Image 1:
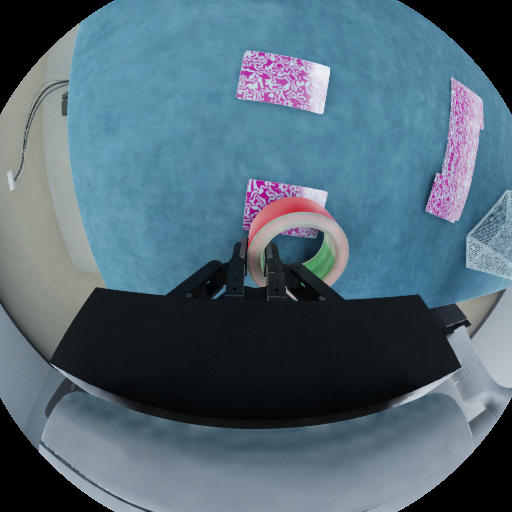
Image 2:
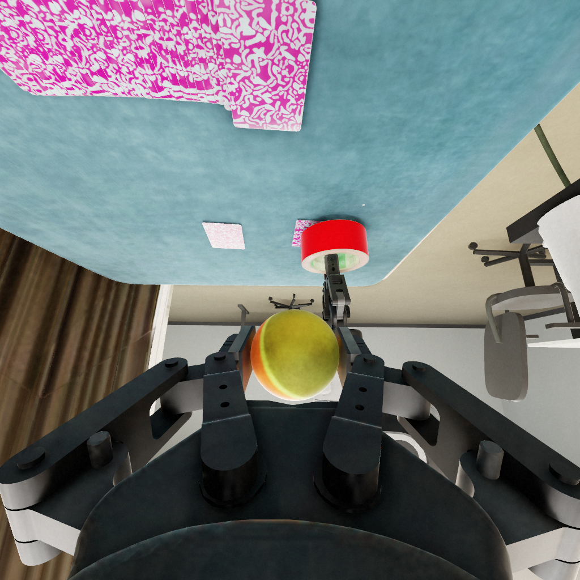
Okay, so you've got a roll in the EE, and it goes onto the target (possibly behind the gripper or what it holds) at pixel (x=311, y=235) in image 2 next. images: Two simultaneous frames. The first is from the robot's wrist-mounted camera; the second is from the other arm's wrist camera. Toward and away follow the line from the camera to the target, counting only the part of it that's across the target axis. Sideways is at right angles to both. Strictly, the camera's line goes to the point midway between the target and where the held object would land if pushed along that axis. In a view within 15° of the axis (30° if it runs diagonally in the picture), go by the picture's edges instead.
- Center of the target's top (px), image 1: x=285, y=210
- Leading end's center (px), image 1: x=292, y=239
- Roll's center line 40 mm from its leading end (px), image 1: x=298, y=259
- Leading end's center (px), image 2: x=332, y=236
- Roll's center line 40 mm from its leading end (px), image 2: x=334, y=260
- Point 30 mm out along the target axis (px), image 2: x=312, y=252
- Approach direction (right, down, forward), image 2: [0.02, -0.96, 0.28]
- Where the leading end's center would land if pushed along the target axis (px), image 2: x=332, y=232
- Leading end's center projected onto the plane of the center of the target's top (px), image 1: x=291, y=236
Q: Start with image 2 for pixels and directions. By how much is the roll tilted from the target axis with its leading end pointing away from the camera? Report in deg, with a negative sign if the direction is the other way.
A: -1
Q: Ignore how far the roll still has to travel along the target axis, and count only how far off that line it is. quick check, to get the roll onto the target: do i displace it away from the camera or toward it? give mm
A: away from the camera, 7.5 mm
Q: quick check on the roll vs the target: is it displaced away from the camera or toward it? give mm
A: toward the camera, 7.5 mm
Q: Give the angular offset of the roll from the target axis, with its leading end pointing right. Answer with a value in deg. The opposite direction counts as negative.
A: -2
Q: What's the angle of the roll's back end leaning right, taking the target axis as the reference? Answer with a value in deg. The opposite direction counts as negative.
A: 2
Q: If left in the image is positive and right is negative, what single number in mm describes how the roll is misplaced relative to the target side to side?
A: -32.4 mm
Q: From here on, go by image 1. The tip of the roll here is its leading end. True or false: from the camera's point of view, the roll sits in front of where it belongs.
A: False
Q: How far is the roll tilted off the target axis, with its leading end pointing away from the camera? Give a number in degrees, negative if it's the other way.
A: -2
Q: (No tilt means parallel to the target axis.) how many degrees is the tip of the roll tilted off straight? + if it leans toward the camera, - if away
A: +2°
